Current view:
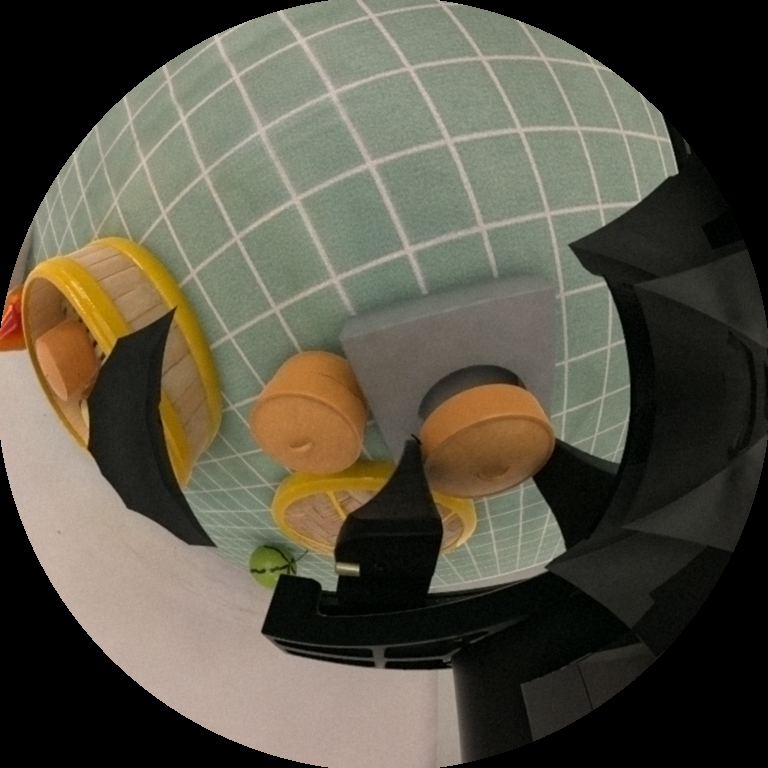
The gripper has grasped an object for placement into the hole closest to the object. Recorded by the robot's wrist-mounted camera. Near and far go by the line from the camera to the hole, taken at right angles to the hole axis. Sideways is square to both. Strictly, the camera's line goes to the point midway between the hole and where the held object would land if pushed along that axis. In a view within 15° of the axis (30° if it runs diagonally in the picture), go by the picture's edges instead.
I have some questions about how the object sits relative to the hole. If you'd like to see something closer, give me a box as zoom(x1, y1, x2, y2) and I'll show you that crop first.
zoom(340, 290, 560, 510)
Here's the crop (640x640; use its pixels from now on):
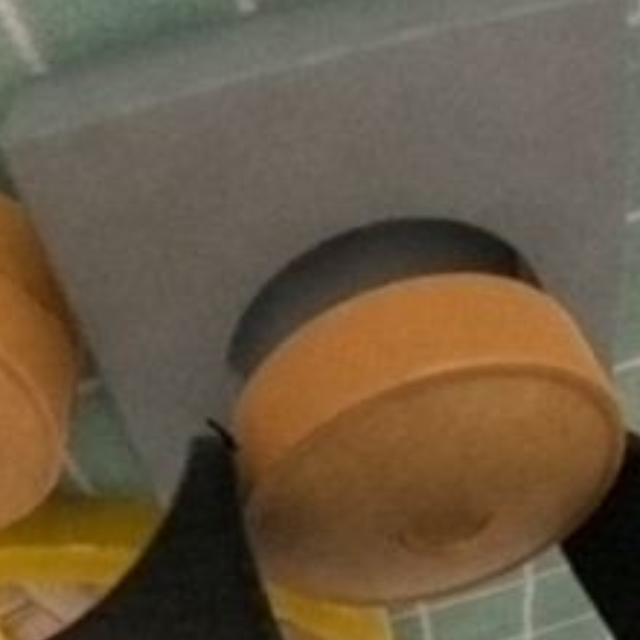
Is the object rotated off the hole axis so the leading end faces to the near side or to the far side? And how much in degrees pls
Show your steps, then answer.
If it were straight, the object would be seen about 49° from end-on
It's seen about 52° from end-on
Its tail end leans 52 - 49 = 3° to the far side, so its leading end points to the near side
Answer: 3 degrees to the near side
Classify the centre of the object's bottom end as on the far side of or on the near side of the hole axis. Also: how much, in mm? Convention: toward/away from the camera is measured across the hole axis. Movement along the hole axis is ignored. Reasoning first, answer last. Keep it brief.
Leading end at [414, 422], hole at [392, 363]
Gap along the axis ≈ 19.1 mm
Pushed straight in, it lands at [389, 347]
Its miss has a component of 15.2 px to the near side
Scale that way ≈ 3.92 px/mm
Offset = 15.2 / 3.92 = 3.9 mm
Answer: 3.9 mm to the near side
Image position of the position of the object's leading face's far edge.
[442, 514]
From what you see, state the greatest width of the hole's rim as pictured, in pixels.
332
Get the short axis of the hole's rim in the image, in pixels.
243
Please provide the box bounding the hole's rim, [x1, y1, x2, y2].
[225, 216, 547, 473]
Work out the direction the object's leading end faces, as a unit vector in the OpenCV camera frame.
[0.02, -0.61, 0.80]
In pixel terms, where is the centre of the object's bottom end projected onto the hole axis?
[416, 437]
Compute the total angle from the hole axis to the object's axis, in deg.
3
